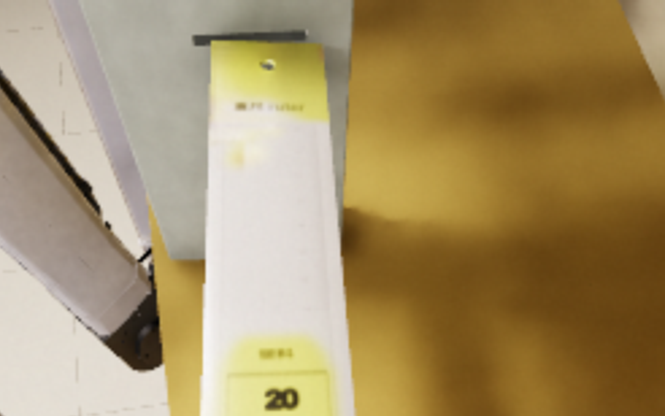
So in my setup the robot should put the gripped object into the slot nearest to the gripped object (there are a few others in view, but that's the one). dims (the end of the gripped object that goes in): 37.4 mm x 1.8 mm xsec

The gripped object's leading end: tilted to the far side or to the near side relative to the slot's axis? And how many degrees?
4 deg to the far side

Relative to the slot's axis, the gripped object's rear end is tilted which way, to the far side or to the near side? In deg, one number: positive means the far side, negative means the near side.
-4

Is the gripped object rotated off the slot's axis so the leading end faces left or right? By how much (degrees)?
0 deg
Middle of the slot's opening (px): (249, 37)
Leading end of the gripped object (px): (267, 44)
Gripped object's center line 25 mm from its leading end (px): (268, 92)
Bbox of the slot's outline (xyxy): [191, 30, 306, 45]
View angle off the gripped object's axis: 26 deg
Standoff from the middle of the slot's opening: 3 mm
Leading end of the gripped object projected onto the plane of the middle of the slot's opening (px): (267, 38)
